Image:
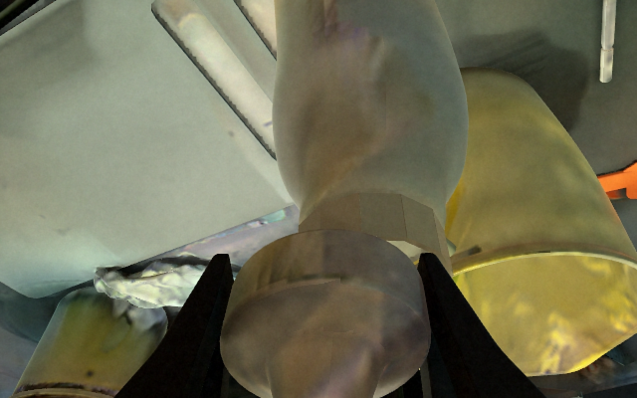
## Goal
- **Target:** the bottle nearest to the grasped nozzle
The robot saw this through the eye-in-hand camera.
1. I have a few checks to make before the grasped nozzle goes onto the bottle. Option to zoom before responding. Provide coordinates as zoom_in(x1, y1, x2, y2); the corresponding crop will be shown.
zoom_in(90, 8, 480, 398)
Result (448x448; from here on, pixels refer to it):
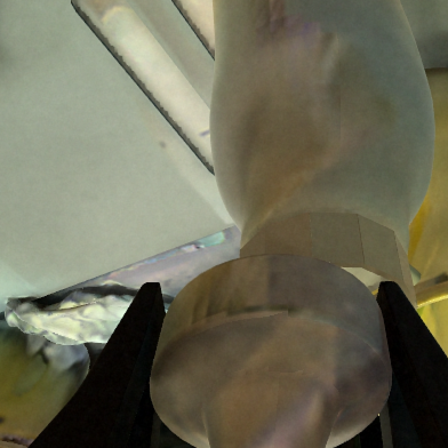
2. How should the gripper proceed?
Swing the grasped nozzle's tail end 13 deg further from the camera, pivoting on its leading end. Shift the grasped nozzle 11 mm to the right and 6 mm further from the camera. Then push it straight on.
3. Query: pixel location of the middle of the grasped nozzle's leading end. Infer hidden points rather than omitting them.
(272, 331)
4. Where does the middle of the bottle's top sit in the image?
(325, 317)
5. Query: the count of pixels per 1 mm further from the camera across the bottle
2.6
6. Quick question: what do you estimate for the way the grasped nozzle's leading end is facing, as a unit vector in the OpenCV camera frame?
[-0.02, -0.57, 0.82]
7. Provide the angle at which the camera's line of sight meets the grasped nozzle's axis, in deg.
44
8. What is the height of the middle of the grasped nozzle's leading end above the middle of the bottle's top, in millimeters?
7
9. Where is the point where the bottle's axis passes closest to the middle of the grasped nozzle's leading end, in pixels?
(328, 345)
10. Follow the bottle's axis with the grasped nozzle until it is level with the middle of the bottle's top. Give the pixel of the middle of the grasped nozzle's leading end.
(271, 302)
